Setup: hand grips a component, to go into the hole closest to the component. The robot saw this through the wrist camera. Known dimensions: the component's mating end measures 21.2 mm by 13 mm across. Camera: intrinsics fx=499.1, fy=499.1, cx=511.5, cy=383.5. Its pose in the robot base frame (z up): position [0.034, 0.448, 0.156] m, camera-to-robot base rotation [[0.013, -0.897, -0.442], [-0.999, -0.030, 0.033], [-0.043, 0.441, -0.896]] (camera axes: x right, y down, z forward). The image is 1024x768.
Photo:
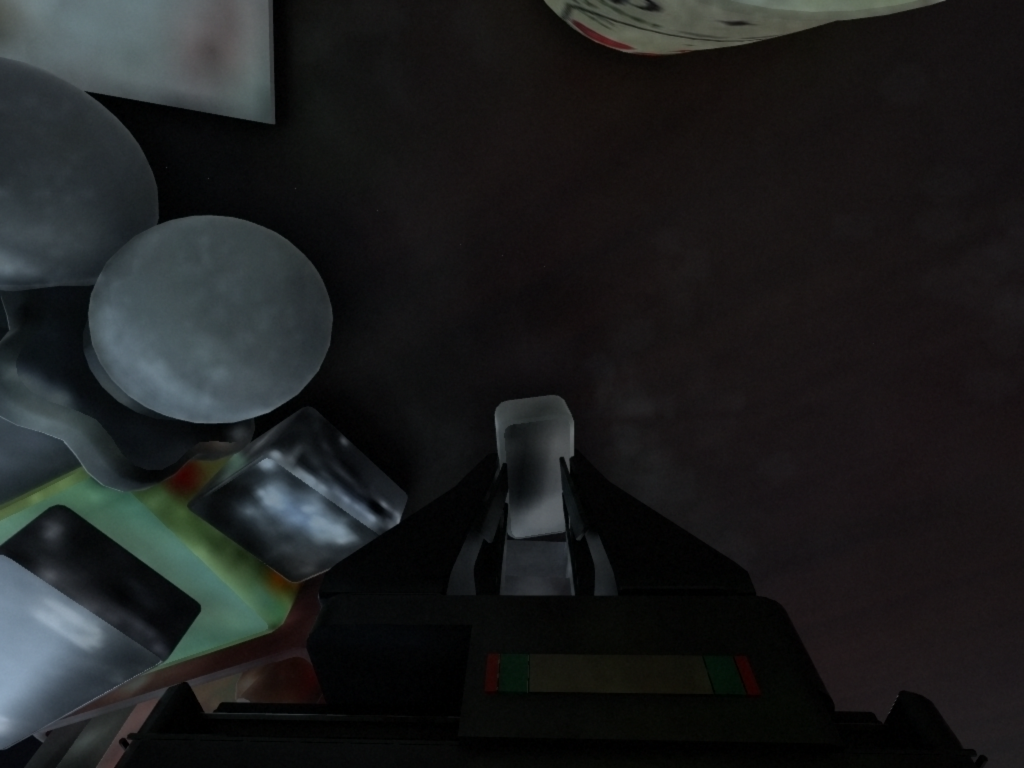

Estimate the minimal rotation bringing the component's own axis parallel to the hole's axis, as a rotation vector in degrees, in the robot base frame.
[0, -1, -4]

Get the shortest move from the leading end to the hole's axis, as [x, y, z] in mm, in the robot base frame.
[0.0, 0.2, -0.1]

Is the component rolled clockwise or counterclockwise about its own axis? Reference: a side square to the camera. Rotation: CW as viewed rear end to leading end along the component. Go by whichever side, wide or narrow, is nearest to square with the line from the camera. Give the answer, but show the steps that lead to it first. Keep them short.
Across its leading end, its midline runs from (508,527) to (566,519)
Square to the camera, that would run from (507,524) to (567,522)
So it's rolled about 8° counterclockwise
Final answer: Counterclockwise

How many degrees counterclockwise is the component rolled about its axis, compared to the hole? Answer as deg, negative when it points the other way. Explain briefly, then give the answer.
Across its leading end, its midline runs from (508,527) to (566,519)
Matched to the hole, that would run from (507,524) to (567,523)
So it's rolled about 10° counterclockwise
Final answer: 10

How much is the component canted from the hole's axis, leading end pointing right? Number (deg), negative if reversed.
4

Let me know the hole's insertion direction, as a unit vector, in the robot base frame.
[-1.00, 0.00, 0.00]

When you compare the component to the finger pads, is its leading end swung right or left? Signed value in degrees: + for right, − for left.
1

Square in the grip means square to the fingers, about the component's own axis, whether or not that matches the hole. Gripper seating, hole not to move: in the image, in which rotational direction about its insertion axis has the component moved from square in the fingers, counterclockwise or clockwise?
Counterclockwise

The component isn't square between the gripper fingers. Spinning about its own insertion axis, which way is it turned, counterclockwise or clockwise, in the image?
counterclockwise

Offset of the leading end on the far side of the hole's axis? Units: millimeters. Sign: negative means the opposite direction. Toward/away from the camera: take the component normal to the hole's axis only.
-0.1

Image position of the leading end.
(537,523)

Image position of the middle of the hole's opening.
(535,558)

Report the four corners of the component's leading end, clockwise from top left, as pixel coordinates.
(505,514), (562,506), (571,533), (510,542)

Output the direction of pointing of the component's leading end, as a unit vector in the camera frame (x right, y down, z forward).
[0.06, 0.90, 0.43]

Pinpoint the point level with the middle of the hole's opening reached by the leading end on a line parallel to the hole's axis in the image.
(535,558)

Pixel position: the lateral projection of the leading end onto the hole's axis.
(536,523)

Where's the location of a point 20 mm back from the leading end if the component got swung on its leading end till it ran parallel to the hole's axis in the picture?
(539,472)

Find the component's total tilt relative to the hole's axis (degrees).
4

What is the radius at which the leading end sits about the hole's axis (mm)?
0.2
